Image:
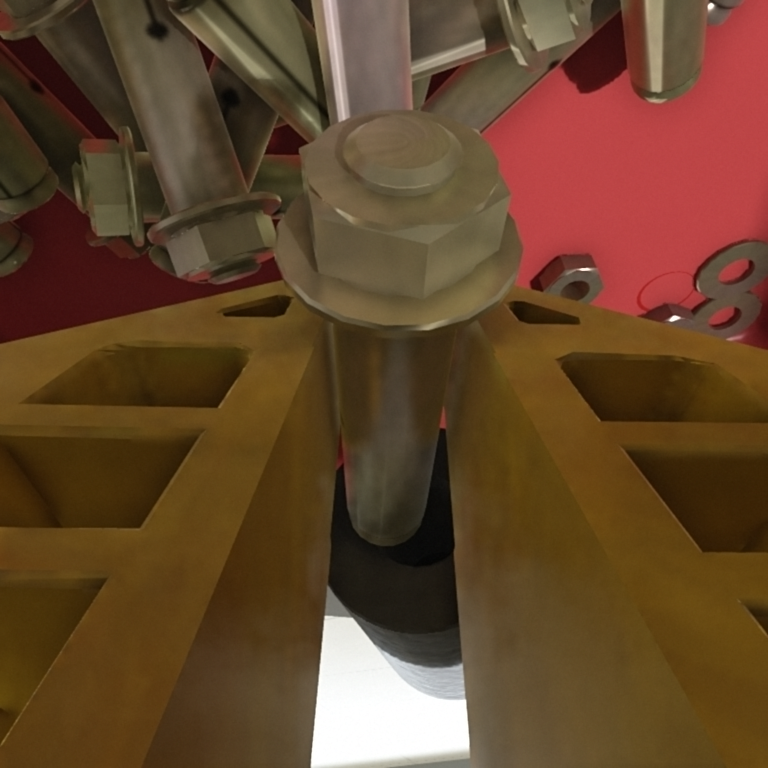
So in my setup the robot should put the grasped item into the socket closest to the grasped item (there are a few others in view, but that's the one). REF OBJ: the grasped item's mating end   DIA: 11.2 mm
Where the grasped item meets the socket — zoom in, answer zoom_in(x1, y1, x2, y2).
zoom_in(170, 320, 480, 630)
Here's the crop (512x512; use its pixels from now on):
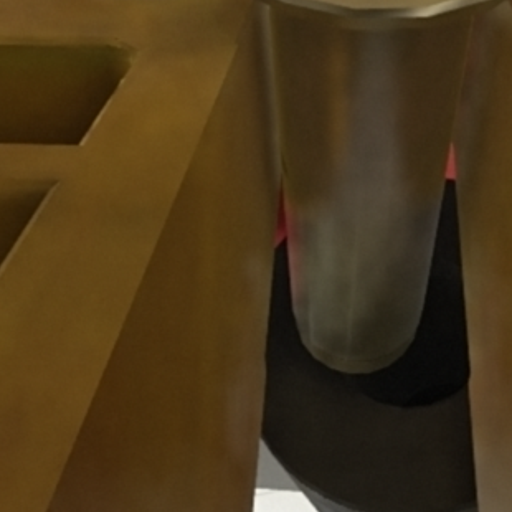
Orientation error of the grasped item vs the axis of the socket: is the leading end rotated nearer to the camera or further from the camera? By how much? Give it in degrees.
further, 5°
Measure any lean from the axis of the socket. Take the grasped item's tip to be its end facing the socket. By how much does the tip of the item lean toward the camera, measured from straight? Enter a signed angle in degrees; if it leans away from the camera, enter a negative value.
-5°
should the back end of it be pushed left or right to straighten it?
left
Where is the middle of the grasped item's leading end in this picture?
[356, 316]
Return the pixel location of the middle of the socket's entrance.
[410, 326]
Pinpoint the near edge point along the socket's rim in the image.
[440, 401]
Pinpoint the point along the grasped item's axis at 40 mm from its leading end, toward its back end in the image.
[370, 28]
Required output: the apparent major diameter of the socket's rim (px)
165 px
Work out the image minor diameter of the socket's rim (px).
152 px
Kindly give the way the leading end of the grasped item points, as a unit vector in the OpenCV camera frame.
[-0.02, 0.58, 0.81]
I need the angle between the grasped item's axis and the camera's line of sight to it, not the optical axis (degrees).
24°
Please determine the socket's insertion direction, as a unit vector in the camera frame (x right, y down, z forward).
[0.18, 0.59, 0.79]
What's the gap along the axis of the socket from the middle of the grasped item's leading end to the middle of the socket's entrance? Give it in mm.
3 mm
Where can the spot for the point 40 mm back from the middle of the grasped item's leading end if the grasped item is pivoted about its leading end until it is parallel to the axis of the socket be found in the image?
[232, 25]
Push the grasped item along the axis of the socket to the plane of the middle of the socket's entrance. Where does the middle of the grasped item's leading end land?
[363, 332]
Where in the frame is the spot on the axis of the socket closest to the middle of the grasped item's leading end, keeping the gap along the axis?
[405, 310]
